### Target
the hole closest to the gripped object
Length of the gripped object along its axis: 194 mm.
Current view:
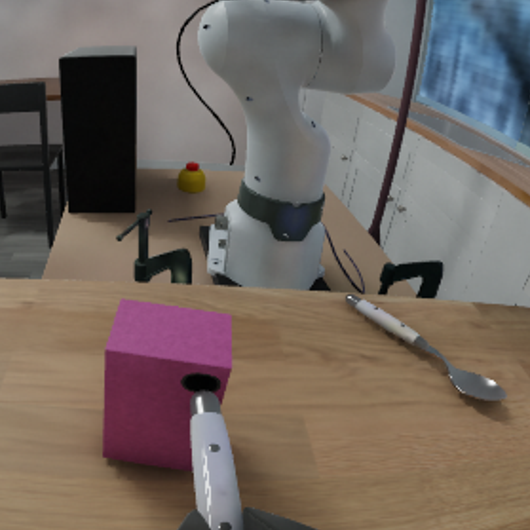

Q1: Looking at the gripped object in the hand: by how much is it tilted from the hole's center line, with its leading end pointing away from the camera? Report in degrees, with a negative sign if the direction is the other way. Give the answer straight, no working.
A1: 1
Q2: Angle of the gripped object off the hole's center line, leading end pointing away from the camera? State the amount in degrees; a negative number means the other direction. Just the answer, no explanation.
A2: 1
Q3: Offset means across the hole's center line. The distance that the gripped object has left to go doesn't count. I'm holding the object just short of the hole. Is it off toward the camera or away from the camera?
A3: It's off toward the camera.
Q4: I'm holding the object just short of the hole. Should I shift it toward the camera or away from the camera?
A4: I should shift it away from the camera.
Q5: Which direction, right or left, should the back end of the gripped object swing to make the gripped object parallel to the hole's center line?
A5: Left
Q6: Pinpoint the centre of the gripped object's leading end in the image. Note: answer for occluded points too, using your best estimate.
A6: (202, 392)
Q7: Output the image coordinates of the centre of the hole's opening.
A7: (201, 383)
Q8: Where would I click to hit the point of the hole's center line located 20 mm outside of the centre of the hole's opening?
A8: (198, 417)
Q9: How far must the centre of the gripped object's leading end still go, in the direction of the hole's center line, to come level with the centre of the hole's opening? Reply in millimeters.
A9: 10.3 mm
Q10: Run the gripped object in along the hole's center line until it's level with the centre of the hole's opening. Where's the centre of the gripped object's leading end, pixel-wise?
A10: (203, 375)
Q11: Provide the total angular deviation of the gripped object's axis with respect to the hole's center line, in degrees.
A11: 9 degrees
